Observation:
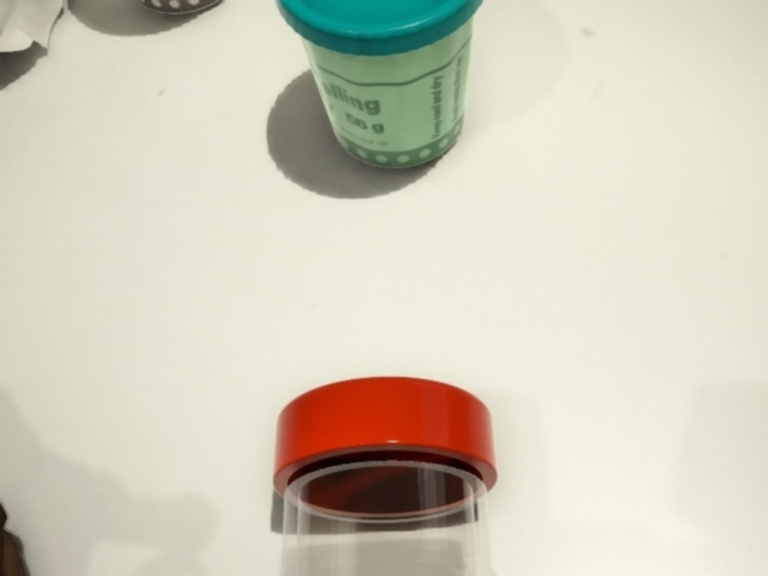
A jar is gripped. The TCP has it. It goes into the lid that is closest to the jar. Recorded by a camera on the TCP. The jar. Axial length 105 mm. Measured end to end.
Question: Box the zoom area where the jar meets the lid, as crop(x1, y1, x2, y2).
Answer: crop(210, 136, 650, 576)
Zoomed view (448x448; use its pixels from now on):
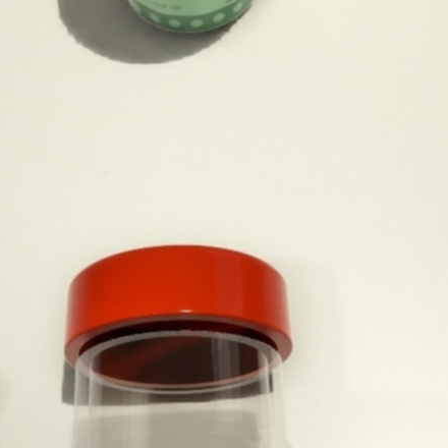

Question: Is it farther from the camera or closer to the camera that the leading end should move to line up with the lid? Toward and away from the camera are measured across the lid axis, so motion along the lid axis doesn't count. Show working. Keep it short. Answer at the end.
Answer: Leading end at [178, 364], lid at [178, 354]
Gap along the axis ≈ 3.9 mm
Pushed straight in, it lands at [178, 344]
Its miss has a component of 10.0 px closer to the camera
Scale that way ≈ 1.68 px/mm
Offset = 10.0 / 1.68 = 6.0 mm
So: farther

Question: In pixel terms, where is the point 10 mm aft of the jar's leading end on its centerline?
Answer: [179, 418]

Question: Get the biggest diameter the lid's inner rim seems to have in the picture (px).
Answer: 200 px

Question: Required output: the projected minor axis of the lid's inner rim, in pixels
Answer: 63 px

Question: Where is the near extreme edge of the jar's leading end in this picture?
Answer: [178, 329]

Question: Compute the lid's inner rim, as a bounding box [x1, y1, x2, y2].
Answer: [78, 319, 278, 382]

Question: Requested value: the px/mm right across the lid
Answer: 5.2
